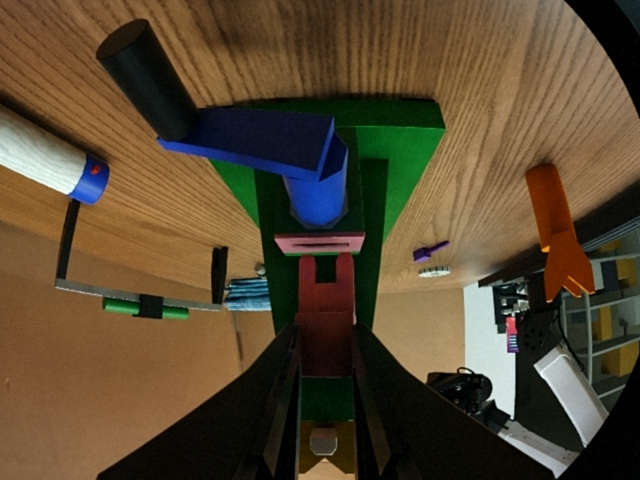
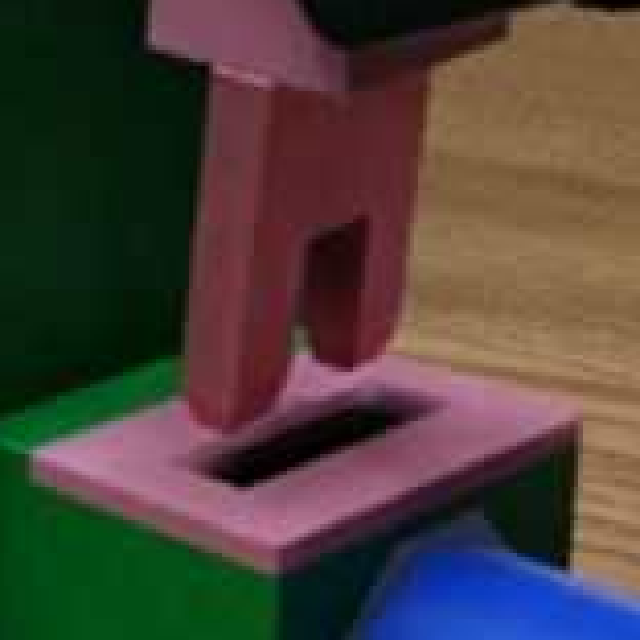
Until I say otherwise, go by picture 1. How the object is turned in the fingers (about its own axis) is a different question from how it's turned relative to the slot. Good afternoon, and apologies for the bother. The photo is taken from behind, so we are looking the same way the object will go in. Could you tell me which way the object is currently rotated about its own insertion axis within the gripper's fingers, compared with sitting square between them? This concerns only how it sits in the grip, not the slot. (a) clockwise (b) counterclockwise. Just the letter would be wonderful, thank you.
b

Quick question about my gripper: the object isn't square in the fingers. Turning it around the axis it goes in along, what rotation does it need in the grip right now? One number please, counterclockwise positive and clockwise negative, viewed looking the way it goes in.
-9°

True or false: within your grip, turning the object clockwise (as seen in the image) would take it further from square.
False

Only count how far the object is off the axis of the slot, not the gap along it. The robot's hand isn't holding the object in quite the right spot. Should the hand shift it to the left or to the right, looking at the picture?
It should shift it to the left.

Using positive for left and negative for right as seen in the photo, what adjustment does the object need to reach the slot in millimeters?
+2 mm

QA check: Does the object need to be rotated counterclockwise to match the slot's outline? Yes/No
No

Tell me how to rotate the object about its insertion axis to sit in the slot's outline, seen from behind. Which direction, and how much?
Clockwise, 7 degrees

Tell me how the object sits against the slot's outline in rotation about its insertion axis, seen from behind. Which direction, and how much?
Counterclockwise, 7 degrees

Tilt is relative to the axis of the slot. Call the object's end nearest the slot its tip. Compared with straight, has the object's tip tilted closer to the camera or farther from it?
Farther from the camera.
